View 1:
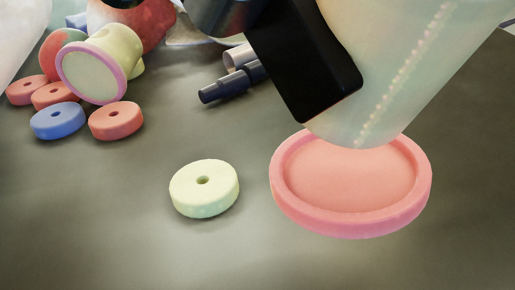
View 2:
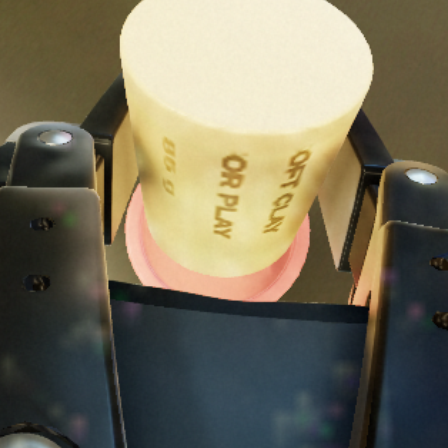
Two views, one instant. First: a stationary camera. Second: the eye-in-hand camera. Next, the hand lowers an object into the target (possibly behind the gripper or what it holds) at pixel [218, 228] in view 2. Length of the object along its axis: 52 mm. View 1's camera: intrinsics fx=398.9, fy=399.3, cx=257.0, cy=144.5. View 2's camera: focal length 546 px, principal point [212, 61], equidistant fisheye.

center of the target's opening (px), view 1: [346, 163]
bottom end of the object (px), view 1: [346, 99]
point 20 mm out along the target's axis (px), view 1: [347, 114]
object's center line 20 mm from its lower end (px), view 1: [370, 49]
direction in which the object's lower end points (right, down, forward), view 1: [-0.13, 0.57, 0.82]
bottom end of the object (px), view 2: [222, 211]
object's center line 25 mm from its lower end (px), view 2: [233, 143]
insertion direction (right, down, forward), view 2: [-0.03, 0.46, 0.88]
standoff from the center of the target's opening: 25 mm
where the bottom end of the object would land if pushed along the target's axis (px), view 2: [218, 229]
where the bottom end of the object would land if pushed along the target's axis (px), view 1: [346, 163]
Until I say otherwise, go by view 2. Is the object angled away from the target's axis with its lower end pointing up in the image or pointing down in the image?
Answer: down
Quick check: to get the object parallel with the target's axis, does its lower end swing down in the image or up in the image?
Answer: up
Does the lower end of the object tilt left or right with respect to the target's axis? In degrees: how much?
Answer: 3 deg left
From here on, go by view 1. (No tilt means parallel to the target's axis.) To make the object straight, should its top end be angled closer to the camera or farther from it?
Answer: It should be angled farther from the camera.
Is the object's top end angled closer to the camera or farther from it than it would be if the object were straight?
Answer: It's angled closer to the camera.
